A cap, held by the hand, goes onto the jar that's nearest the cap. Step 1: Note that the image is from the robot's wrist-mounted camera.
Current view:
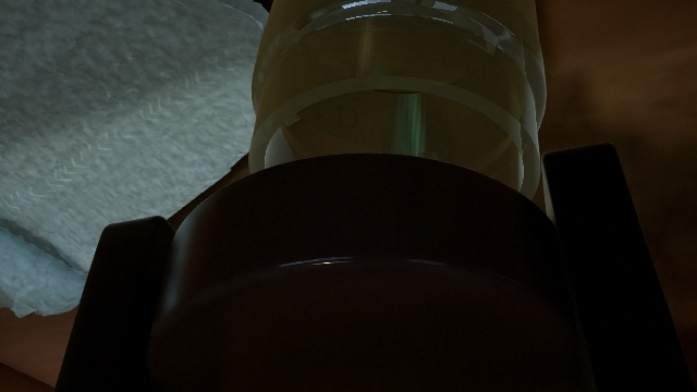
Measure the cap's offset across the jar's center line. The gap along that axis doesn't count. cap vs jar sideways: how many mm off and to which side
2.0 mm, left
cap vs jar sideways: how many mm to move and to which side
2.0 mm, right
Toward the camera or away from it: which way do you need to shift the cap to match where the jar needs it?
Away
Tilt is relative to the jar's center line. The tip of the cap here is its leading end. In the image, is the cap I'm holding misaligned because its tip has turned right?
No
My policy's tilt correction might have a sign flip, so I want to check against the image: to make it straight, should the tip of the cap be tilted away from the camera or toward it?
The tip should be tilted toward the camera.
